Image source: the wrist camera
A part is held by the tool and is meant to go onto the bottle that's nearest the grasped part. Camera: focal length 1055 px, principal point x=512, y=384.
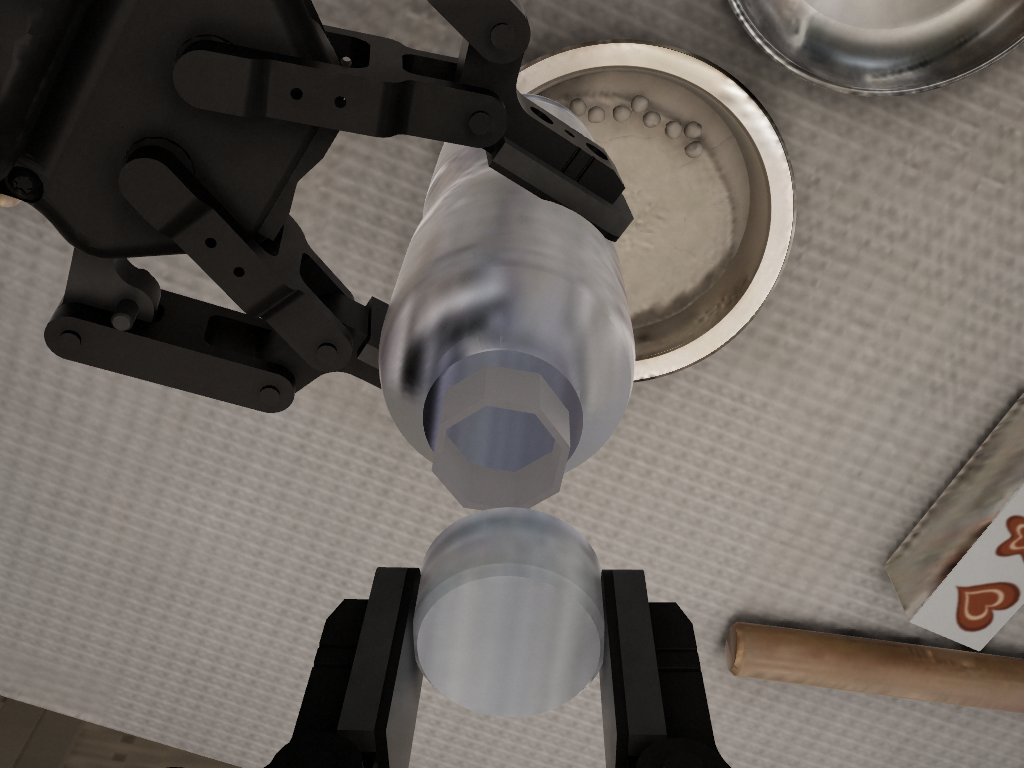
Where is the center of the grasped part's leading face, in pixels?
x=511, y=582
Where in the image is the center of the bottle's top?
x=499, y=459
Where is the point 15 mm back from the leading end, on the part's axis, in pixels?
x=508, y=642
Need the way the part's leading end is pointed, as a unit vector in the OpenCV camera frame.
[0.03, -0.47, 0.88]
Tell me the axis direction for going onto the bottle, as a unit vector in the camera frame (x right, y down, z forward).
[0.03, -0.48, 0.88]
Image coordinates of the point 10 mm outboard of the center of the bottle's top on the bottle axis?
x=497, y=489
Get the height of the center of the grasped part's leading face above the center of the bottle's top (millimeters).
21 mm
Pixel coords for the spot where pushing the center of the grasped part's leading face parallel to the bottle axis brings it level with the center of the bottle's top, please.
x=514, y=512
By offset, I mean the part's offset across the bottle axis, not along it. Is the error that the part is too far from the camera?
Yes
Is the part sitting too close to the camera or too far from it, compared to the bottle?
Too far
